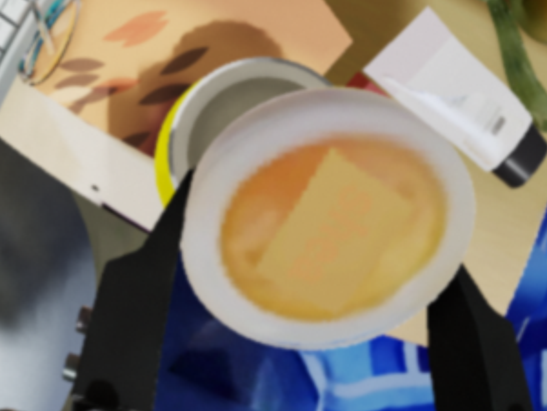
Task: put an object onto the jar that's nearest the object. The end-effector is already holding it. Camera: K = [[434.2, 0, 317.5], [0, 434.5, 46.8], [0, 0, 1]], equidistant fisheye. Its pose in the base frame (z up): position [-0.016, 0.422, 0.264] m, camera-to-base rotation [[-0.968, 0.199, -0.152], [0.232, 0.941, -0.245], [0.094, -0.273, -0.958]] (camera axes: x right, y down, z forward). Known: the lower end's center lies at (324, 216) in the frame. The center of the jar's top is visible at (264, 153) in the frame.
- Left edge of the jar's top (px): (166, 149)
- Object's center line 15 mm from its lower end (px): (338, 251)
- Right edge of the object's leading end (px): (447, 204)
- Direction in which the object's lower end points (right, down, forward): [-0.18, -0.17, 0.97]
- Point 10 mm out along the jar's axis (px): (263, 152)
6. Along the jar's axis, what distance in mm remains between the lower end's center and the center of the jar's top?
Can't tell exactly from nearly end-on: probably 14 to 28 mm. A look from the side would settle it.
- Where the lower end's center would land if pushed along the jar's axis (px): (316, 208)
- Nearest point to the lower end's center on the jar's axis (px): (262, 150)
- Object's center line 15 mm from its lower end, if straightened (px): (332, 224)
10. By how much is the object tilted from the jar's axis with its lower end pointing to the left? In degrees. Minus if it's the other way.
6
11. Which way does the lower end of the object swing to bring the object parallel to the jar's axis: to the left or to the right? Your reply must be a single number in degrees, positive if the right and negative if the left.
6
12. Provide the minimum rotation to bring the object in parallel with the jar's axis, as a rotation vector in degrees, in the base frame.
[26, 0, 0]
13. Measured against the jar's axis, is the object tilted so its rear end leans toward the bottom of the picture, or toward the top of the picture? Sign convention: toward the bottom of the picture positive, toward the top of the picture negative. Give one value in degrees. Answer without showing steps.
26
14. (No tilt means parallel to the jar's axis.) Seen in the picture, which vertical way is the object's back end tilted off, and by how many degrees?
Down, 26°
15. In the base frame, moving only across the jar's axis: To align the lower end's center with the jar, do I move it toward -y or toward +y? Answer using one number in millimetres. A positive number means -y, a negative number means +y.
20.2
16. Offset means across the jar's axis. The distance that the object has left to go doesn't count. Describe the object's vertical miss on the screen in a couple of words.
Too far down
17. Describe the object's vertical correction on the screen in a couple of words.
Move it up
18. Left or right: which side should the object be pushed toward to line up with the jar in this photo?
left
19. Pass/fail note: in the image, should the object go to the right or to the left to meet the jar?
To the left
